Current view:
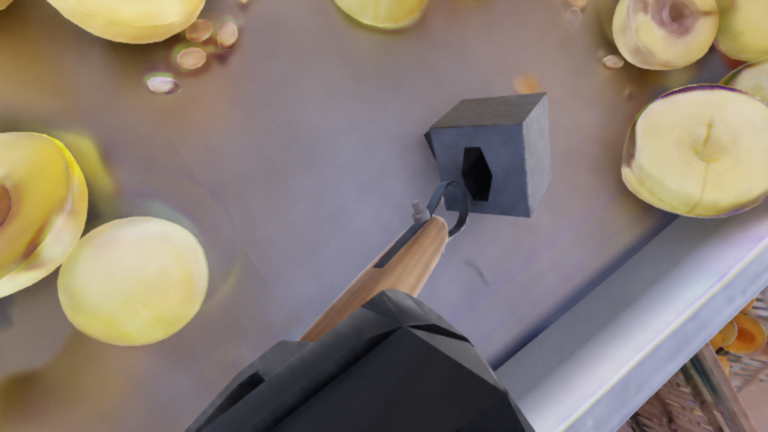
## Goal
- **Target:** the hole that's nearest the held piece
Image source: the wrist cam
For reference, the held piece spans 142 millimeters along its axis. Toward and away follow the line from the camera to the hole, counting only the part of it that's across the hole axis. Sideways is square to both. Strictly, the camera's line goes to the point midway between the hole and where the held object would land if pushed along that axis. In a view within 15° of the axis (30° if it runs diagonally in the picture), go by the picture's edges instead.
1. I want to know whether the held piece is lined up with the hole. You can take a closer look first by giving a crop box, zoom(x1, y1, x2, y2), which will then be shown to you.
zoom(360, 120, 560, 320)
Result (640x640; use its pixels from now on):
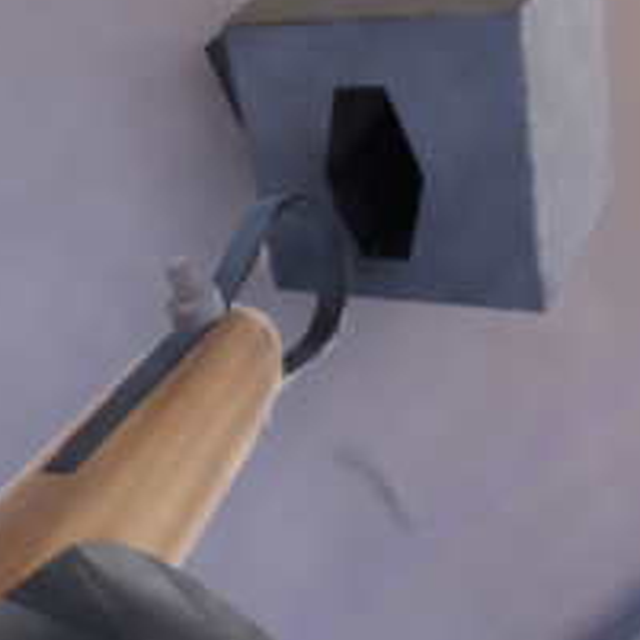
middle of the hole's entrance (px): (373, 176)
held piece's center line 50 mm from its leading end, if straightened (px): (127, 481)
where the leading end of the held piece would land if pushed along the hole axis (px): (338, 220)

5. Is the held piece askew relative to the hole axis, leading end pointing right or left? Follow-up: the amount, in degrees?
0 deg

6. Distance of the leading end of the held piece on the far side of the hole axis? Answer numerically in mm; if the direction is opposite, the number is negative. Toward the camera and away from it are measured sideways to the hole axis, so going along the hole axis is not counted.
8
